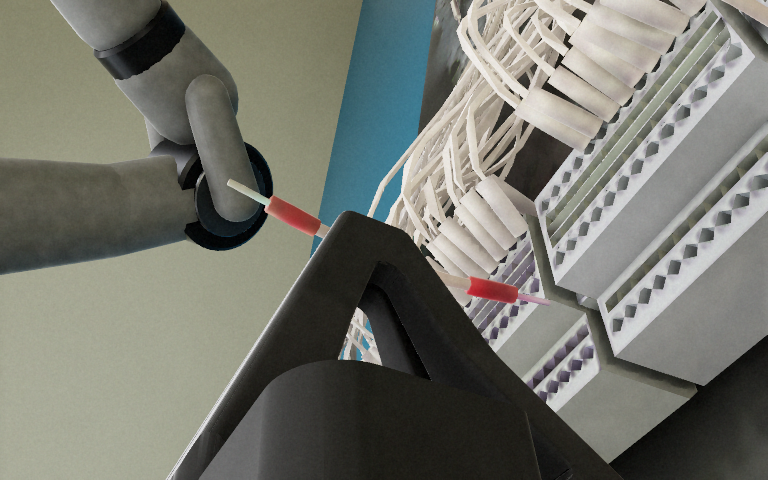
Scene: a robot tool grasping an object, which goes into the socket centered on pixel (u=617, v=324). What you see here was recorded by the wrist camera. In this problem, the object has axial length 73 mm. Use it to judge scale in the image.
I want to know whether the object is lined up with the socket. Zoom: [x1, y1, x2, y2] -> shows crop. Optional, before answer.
[418, 130, 768, 480]
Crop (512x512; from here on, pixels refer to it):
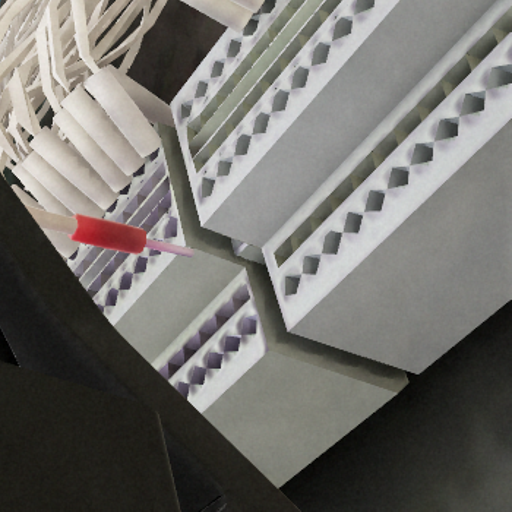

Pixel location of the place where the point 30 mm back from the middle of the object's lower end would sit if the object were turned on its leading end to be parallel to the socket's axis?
(11, 191)

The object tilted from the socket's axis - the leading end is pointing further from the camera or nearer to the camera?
Further

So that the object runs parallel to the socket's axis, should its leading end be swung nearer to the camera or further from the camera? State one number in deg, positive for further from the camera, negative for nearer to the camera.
-4.6

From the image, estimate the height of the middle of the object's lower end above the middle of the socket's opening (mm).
22.4 mm

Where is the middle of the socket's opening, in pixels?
(291, 285)

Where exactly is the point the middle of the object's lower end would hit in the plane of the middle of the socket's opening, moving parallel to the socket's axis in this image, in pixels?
(315, 296)

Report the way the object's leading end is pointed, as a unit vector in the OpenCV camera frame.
[0.88, 0.33, 0.35]

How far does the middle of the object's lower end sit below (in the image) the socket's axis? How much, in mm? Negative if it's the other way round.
0.4

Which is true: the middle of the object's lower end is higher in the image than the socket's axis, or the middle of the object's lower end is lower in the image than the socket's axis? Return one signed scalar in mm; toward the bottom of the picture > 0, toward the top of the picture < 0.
0.4

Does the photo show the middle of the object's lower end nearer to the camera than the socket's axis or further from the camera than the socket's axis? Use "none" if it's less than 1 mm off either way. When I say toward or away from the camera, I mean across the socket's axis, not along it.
Nearer

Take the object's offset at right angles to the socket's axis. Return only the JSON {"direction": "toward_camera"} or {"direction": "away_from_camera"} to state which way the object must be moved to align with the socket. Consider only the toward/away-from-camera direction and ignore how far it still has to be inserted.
{"direction": "away_from_camera"}

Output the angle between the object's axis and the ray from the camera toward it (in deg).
55.7 degrees

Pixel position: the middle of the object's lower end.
(191, 253)

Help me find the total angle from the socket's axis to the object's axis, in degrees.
4.7 degrees

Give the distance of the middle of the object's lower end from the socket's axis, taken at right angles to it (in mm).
6.6 mm
